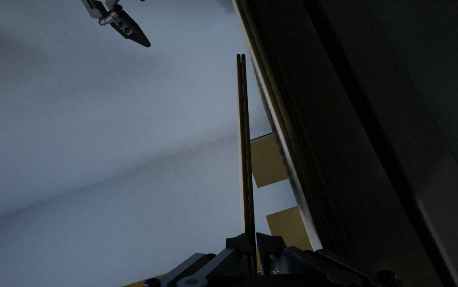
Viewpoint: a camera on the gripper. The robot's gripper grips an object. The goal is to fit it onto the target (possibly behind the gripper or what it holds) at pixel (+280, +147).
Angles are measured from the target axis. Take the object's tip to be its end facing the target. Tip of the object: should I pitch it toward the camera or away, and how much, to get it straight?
Toward, 8°
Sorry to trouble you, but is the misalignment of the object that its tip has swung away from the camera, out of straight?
Yes
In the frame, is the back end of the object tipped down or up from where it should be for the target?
up
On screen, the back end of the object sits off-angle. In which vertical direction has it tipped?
Up
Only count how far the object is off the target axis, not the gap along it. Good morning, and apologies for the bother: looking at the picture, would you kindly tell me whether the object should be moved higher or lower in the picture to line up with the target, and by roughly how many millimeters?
Higher, by 30.7 mm
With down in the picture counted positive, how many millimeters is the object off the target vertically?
30.7 mm
